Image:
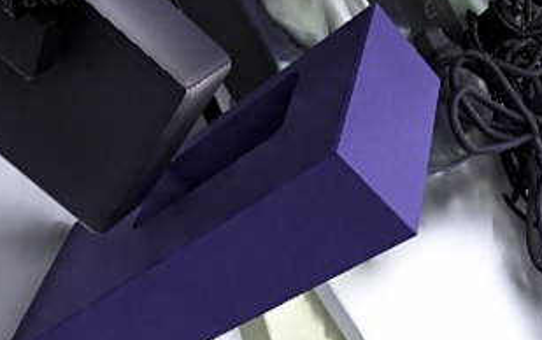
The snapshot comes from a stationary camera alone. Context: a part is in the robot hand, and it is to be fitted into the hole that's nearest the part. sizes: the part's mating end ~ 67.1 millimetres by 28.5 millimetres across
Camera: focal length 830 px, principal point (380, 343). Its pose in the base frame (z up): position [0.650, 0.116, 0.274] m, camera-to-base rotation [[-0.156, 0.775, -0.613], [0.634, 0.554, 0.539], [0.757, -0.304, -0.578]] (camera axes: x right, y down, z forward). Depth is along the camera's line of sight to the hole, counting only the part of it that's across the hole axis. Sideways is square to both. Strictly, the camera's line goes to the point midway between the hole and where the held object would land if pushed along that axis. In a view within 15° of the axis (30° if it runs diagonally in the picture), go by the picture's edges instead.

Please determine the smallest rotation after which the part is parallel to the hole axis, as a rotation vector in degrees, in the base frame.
[-16, 0, 16]
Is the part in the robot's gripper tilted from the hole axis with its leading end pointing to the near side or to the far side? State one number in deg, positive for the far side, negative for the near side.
-23
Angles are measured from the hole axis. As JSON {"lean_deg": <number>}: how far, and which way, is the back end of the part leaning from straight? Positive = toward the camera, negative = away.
{"lean_deg": -23}
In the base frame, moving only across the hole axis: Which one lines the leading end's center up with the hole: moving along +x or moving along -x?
-x
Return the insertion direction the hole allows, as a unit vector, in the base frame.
[0.00, 1.00, 0.00]
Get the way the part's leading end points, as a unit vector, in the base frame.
[0.28, 0.92, 0.27]
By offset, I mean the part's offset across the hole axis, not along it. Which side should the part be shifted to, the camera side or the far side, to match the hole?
The far side, 13.0 mm.
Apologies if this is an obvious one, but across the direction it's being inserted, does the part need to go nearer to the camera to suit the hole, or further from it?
further
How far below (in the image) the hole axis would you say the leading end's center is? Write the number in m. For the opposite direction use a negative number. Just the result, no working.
0.0100
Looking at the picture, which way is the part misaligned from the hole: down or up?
Down
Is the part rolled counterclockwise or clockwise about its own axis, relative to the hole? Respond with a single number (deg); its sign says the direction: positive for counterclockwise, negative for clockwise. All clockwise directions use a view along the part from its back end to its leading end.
1
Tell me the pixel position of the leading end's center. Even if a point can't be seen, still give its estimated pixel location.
(166, 155)
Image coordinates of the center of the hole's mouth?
(212, 152)
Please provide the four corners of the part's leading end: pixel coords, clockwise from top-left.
(192, 94), (238, 62), (146, 202), (101, 240)
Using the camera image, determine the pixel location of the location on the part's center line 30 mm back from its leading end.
(84, 84)
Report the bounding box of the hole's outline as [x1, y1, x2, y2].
[129, 65, 302, 233]
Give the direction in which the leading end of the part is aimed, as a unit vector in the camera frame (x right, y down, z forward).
[0.75, 0.64, 0.17]
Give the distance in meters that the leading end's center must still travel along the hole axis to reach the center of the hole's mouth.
0.0135 m
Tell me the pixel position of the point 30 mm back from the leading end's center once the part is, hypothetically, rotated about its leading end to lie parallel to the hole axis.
(82, 81)
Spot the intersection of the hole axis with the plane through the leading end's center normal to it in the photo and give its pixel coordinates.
(180, 123)
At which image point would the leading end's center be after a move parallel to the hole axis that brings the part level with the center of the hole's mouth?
(200, 184)
